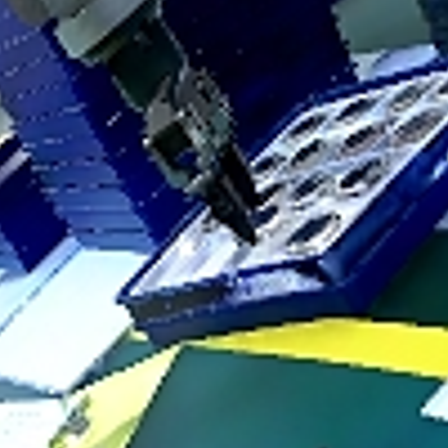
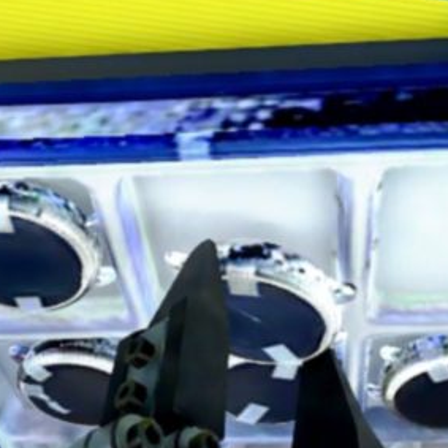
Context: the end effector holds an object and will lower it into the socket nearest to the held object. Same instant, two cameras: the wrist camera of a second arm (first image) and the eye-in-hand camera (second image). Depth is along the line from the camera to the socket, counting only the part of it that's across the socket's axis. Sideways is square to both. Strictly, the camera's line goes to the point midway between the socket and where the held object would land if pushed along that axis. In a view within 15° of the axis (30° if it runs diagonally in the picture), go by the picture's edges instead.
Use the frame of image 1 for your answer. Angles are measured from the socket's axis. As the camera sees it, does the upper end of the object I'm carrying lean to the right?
Yes
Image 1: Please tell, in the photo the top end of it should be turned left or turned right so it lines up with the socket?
left
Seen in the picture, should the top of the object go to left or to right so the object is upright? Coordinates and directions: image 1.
left
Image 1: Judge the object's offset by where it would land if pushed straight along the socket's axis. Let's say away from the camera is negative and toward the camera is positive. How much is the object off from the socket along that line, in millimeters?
-9.8 mm
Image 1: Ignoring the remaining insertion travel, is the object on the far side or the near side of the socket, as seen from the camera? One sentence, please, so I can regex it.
It is on the far side.
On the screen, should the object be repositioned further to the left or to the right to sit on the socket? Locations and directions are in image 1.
It should be repositioned further to the left.
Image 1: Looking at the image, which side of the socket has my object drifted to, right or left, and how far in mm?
Right, 4.1 mm
